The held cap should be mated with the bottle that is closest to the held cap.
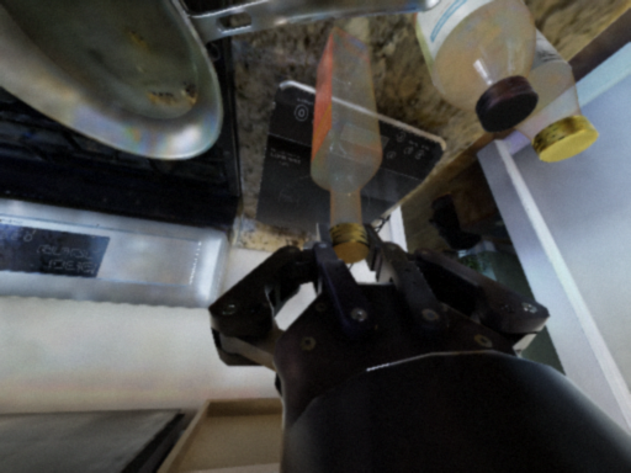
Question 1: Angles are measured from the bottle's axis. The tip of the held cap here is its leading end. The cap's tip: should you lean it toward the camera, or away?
toward
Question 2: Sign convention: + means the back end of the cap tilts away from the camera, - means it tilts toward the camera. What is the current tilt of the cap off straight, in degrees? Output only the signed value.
-12
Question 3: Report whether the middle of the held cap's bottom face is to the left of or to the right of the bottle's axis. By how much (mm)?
left, 0.3 mm
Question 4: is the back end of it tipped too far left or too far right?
right
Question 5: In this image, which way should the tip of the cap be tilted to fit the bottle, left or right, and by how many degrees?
Right, 6 degrees
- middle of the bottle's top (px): [346, 229]
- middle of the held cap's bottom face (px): [345, 235]
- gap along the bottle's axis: 6.4 mm
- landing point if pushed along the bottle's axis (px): [345, 228]
